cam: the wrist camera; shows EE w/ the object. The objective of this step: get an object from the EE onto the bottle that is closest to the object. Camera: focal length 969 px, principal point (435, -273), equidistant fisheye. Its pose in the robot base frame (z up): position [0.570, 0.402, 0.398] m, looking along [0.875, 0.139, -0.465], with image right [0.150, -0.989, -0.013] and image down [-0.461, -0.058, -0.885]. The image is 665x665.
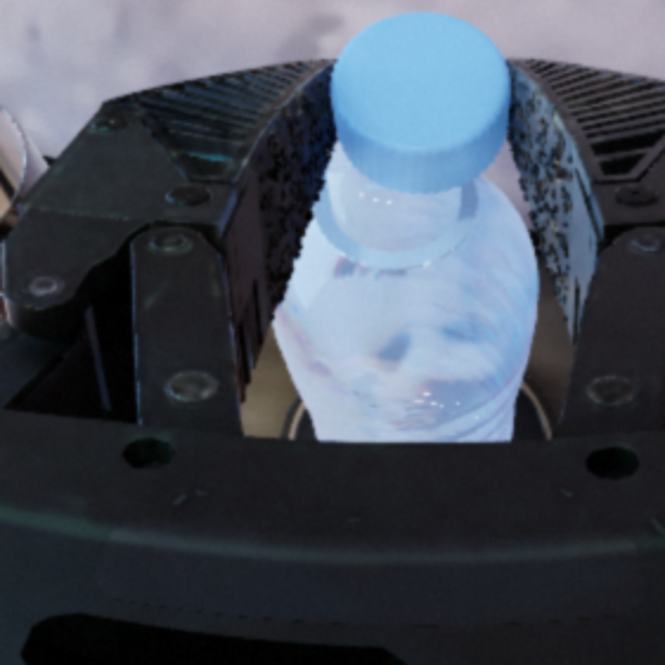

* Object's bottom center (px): (422, 121)
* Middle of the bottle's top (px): (393, 169)
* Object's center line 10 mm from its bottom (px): (420, 90)
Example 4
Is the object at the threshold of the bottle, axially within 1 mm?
No
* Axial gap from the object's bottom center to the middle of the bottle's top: 14.5 mm
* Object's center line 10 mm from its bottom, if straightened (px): (420, 84)
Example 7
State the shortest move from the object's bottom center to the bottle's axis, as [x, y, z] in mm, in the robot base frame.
[-1.1, 5.6, 0.0]
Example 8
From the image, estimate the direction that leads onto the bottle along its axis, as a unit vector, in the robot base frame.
[0.00, 0.00, -1.00]
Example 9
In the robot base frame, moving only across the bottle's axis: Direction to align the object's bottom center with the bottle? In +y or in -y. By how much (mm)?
+y, 5.6 mm
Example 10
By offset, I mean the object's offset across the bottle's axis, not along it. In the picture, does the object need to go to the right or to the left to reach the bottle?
It needs to go to the left.
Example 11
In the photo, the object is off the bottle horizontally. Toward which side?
The right side
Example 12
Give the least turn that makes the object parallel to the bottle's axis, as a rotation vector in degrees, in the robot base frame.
[-1, 6, 0]
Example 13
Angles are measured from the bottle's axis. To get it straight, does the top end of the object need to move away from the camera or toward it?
Away
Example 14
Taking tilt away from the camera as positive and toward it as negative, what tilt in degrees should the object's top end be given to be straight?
+6°
